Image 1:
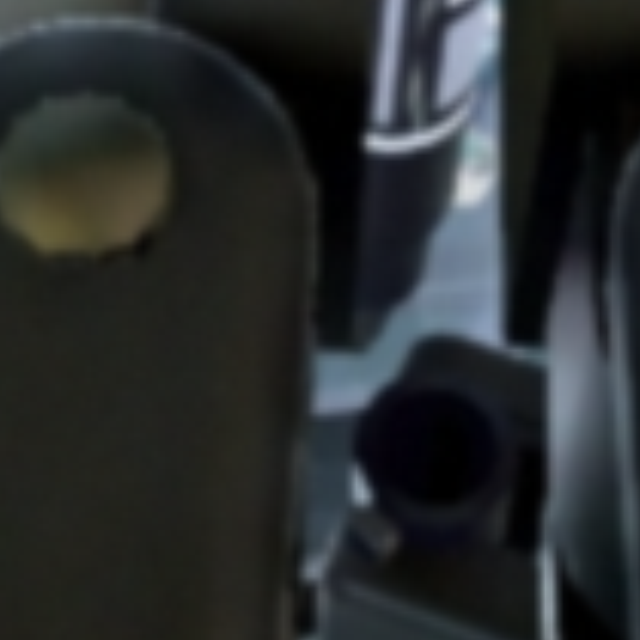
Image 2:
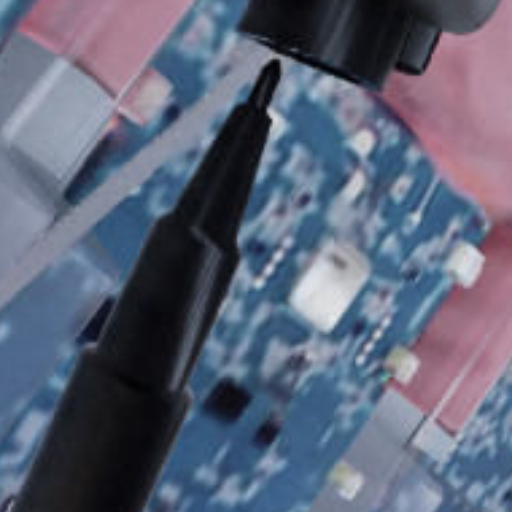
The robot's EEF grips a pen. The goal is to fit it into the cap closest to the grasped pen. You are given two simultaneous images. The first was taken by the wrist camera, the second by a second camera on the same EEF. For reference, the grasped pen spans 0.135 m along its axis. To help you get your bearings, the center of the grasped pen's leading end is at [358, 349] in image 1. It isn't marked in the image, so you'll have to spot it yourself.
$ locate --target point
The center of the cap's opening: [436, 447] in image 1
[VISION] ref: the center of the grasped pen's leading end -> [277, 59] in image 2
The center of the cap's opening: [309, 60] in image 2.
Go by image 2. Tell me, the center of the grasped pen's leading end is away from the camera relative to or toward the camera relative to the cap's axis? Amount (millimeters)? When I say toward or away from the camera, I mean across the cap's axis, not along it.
Away, 8 mm
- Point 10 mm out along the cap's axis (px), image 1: [445, 391]
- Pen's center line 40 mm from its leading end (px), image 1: [389, 68]
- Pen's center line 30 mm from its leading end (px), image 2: [119, 413]
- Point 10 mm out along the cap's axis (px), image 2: [250, 193]
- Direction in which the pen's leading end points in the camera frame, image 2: [0.41, -0.91, -0.01]
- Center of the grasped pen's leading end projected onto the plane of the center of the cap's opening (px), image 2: [278, 57]
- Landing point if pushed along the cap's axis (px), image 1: [358, 350]
